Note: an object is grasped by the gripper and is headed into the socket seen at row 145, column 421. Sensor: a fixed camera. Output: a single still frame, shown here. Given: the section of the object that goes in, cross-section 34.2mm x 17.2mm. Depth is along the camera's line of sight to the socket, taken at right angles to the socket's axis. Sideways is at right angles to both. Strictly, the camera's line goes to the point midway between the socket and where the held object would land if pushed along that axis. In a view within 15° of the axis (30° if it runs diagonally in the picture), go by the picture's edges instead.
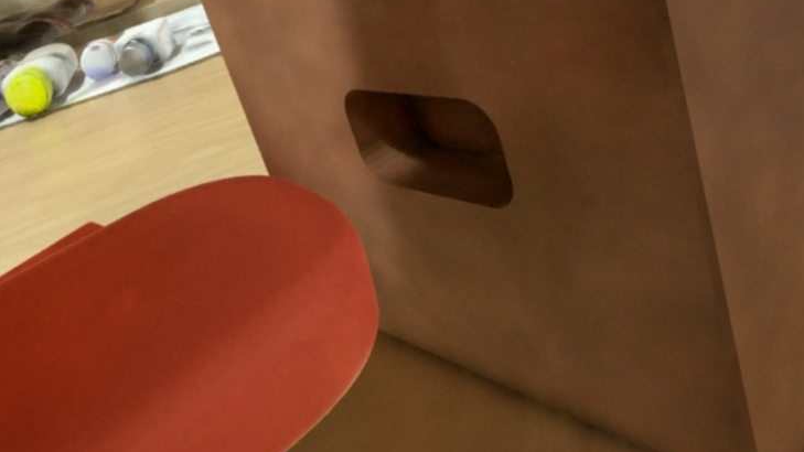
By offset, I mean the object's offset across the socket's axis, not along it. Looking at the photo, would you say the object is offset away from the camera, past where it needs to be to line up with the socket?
No
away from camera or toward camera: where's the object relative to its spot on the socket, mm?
toward camera, 17 mm
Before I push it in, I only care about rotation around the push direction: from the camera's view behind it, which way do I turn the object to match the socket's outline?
Counterclockwise
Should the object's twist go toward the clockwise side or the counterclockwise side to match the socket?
counterclockwise
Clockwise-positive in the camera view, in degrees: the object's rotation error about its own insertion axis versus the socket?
10.5°
